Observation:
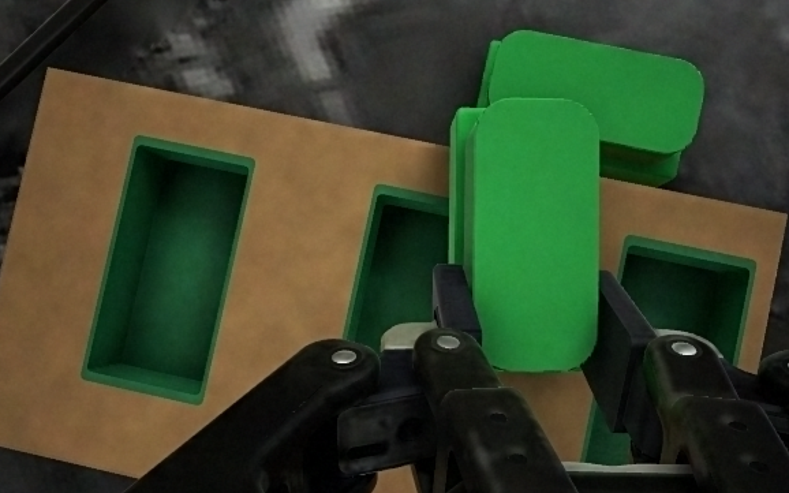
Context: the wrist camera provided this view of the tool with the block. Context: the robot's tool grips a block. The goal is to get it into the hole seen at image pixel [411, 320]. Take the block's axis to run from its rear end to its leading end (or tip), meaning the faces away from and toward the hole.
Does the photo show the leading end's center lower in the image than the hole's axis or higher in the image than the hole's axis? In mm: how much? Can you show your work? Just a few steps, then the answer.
Leading end at (507, 243), hole at (411, 320)
Gap along the axis ≈ 4.0 mm
Pushed straight in, it lands at (506, 244)
Its miss has a component of 76.4 px toward the top of the picture
Scale that way ≈ 3.73 px/mm
Offset = 76.4 / 3.73 = 20.5 mm
Final answer: higher, 20.5 mm
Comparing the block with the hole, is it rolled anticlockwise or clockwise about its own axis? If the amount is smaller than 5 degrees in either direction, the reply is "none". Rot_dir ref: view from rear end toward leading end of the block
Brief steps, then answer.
Across its leading end, its midline runs from (506, 363) to (509, 124)
Matched to the hole, that would run from (483, 360) to (531, 127)
So it's rolled about 11° anticlockwise
Final answer: anticlockwise
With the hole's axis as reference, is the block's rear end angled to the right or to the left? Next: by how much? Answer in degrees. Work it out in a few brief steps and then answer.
Leading end at (507, 243)
30 mm back along its center line: (531, 236)
If it were straight, that would be at (520, 233)
The difference has a component of 10.5 px to the right
At about 4.55 px/mm, that's 10.5 / 4.55 = 2.3 mm
Its rear end leans asin(2.3 / 30) = 4° that way, so its leading end points to the left
Final answer: right, 4 degrees
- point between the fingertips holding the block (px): (517, 302)
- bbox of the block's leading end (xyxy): [446, 123, 568, 364]
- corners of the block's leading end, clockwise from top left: (450, 123), (568, 125), (566, 364), (446, 362)
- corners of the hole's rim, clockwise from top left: (377, 193), (495, 216), (446, 451), (328, 425)
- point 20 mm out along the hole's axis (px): (408, 323)
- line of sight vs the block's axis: 10 degrees
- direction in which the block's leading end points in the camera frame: [-0.03, 0.03, 1.00]
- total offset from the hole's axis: 32.7 mm
